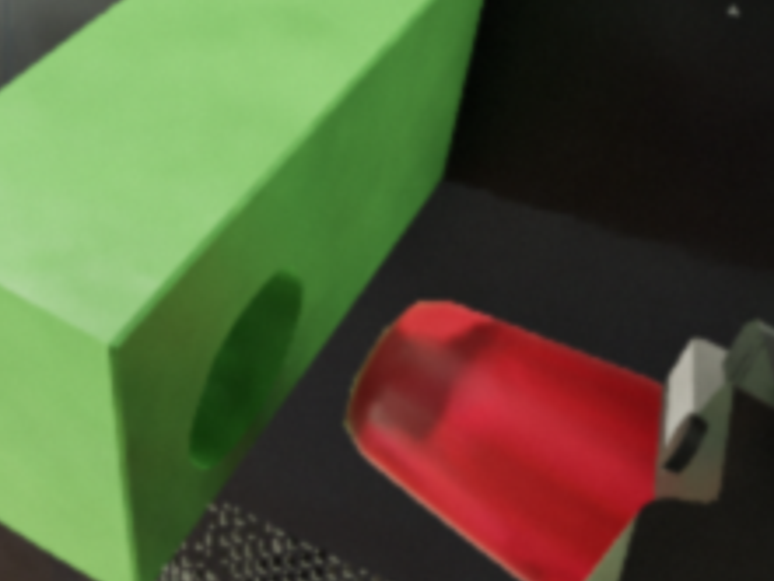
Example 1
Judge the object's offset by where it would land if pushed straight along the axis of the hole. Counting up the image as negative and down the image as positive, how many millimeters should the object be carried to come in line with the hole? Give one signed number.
+8 mm
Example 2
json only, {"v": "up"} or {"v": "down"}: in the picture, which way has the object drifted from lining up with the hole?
{"v": "up"}
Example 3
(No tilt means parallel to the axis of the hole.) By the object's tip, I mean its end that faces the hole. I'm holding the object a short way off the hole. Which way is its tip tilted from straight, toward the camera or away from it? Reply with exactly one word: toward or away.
toward
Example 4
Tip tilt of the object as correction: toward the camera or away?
As correction, the tip should be tilted 6° away from the camera.
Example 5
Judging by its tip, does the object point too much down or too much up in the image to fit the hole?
up
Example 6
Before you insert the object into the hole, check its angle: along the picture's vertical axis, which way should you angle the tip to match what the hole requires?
Down
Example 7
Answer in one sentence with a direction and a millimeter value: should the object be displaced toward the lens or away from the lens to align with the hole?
It should be displaced 4 mm away from the lens.
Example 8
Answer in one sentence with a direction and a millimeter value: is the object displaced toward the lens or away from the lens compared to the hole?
It is displaced 4 mm toward the lens.
